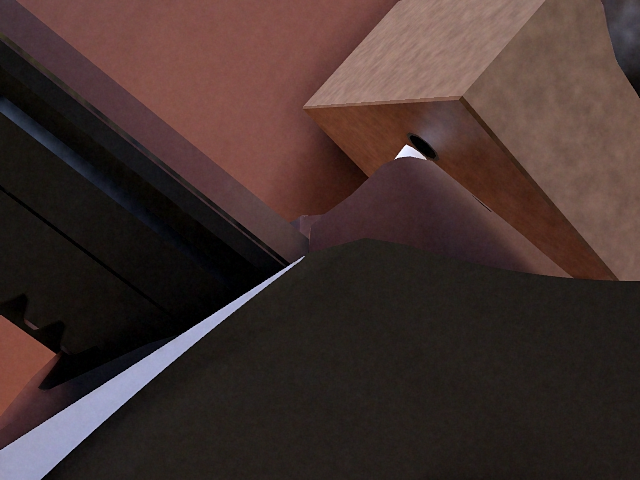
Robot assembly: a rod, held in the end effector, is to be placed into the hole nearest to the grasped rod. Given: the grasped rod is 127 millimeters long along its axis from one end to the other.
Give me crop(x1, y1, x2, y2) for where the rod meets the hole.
crop(380, 100, 480, 200)
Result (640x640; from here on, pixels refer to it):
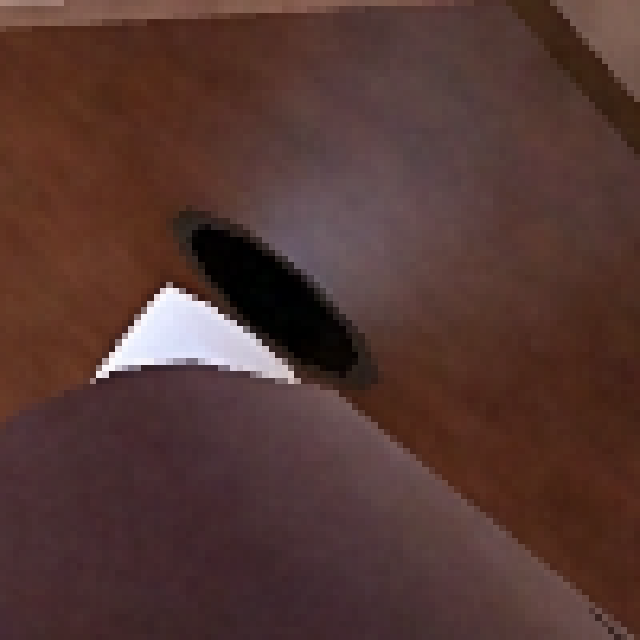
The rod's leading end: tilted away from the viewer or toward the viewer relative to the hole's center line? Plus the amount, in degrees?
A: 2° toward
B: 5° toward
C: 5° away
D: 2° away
B
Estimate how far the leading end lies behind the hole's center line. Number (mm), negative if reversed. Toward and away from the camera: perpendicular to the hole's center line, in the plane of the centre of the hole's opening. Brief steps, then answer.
Leading end at (233,344), hole at (274,301)
Gap along the axis ≈ 1.0 mm
Pushed straight in, it lands at (256,318)
Its miss has a component of 25.2 px away from the viewer
Scale that way ≈ 10.51 px/mm
Offset = 25.2 / 10.51 = 2.4 mm
Answer: 2.4
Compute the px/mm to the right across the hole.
35.3
